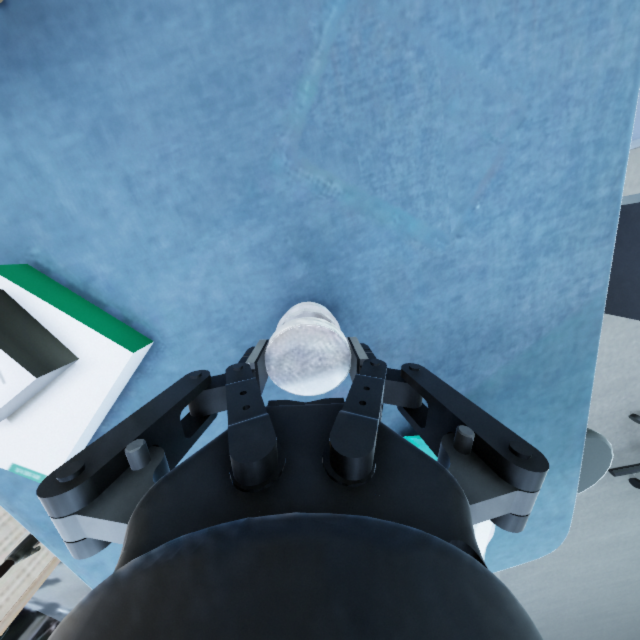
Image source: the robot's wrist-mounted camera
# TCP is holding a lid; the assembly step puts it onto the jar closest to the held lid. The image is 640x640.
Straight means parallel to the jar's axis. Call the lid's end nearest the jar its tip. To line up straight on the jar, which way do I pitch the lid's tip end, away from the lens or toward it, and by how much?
Away from the lens, 7°
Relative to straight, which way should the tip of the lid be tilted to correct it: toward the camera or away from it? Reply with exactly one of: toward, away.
away
